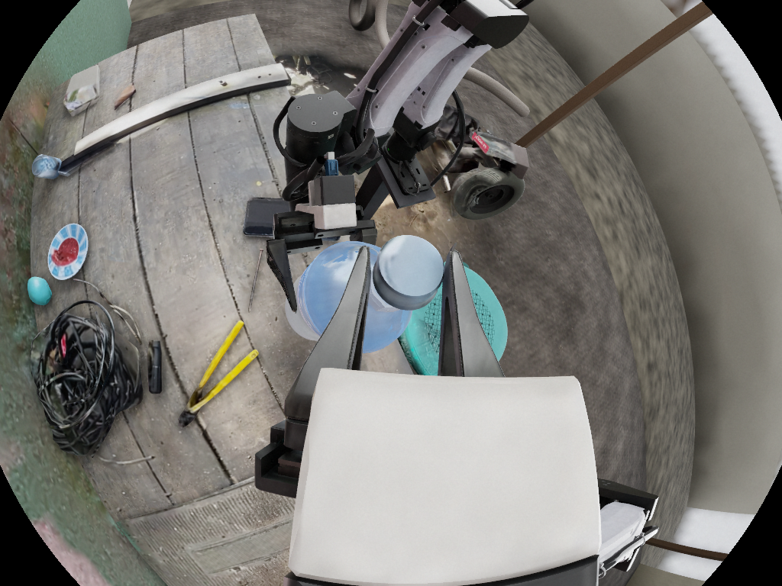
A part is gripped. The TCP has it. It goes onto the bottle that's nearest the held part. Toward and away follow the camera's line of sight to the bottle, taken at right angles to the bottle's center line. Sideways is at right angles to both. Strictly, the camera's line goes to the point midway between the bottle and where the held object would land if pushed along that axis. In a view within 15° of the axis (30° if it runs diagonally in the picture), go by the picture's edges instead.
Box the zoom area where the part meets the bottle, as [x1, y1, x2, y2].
[330, 230, 440, 340]
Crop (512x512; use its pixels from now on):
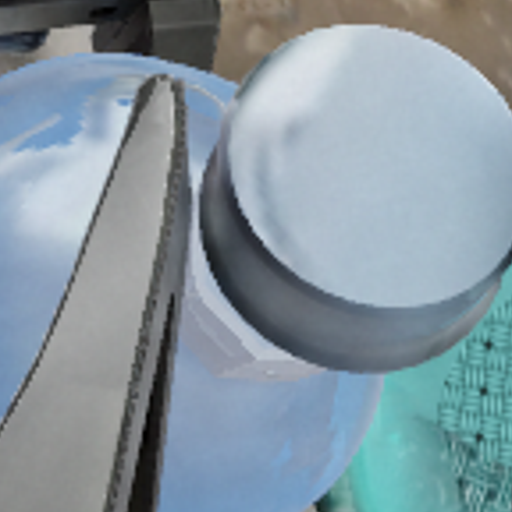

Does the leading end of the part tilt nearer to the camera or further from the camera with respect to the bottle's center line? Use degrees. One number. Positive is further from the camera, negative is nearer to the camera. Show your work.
Leading end at [353, 224]
20 mm back along its center line: [393, 160]
If it were straight, that would be at [436, 176]
The difference has a component of 26.6 px nearer to the camera
At about 9.05 px/mm, that's 26.6 / 9.05 = 2.9 mm
Its back end leans asin(2.9 / 20) = 8° that way, so its leading end points further from the camera
=> 8

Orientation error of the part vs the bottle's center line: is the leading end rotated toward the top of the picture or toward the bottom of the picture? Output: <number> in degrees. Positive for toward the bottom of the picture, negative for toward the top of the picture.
10
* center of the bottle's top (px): [305, 250]
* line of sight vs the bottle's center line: 25°
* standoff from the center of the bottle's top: 13.5 mm
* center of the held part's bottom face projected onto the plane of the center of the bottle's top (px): [308, 250]
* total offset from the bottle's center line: 0.4 mm
